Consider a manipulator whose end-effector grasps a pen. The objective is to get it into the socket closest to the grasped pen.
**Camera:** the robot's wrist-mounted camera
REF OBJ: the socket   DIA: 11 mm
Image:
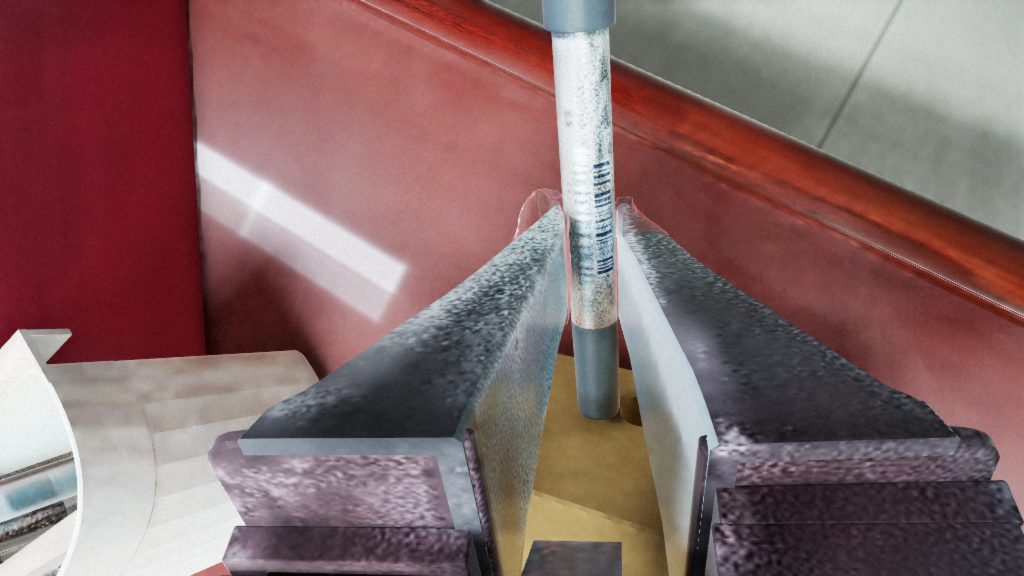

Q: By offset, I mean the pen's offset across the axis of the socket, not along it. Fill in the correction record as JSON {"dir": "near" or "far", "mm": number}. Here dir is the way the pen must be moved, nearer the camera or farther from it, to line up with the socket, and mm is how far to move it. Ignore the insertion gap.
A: {"dir": "far", "mm": 1.9}
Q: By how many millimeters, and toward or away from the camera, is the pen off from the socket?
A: 1.9 mm toward the camera.
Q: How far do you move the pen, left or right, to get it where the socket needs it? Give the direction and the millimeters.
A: 9.8 mm right
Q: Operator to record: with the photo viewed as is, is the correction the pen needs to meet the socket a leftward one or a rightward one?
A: Rightward
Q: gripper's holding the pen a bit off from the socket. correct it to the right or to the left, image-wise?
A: to the right
